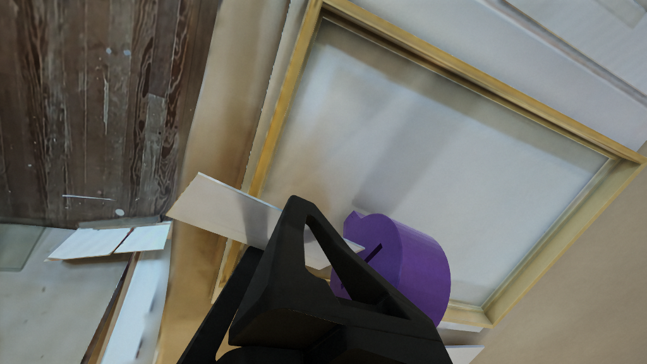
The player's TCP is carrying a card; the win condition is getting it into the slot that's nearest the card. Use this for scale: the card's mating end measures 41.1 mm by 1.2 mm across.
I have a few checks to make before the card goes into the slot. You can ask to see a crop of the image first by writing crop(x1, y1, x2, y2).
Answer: crop(140, 30, 460, 350)
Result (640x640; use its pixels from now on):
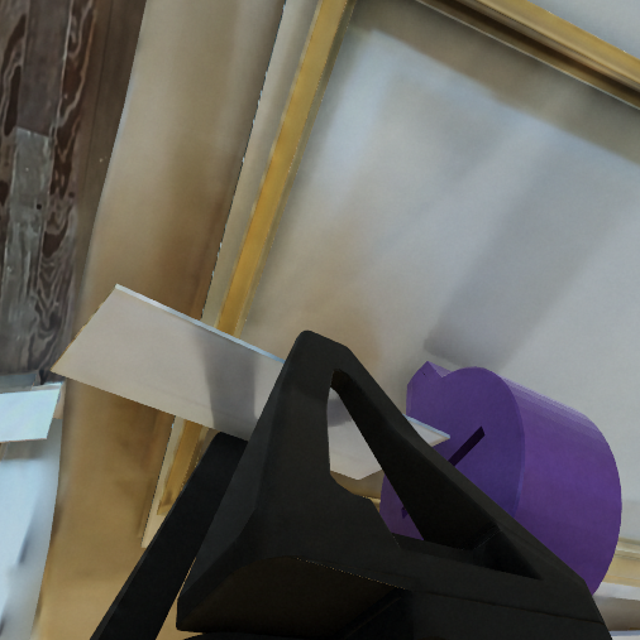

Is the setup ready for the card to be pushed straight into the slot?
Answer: No. Tilt the card's back end 9.5° farther from the camera, pivoting on its leading end. Roll it 17.0° counterclockwise, as seen from its back end. Then slide it straight in.

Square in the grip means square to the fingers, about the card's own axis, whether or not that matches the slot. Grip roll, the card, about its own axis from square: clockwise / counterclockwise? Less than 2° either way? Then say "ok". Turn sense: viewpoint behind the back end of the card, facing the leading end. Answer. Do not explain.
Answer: Clockwise

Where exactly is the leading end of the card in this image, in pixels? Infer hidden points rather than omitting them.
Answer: (401, 459)

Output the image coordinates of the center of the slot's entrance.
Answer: (440, 474)

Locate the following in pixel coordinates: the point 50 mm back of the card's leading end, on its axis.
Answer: (260, 403)

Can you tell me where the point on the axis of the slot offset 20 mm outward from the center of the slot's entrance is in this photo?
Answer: (386, 455)

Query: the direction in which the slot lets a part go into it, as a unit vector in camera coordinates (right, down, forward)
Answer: [0.85, 0.39, 0.35]

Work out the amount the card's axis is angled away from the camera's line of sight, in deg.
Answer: 50.9°

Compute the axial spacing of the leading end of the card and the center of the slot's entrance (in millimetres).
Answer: 14.4 mm

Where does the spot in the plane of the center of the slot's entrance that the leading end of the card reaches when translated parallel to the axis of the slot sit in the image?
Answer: (439, 472)
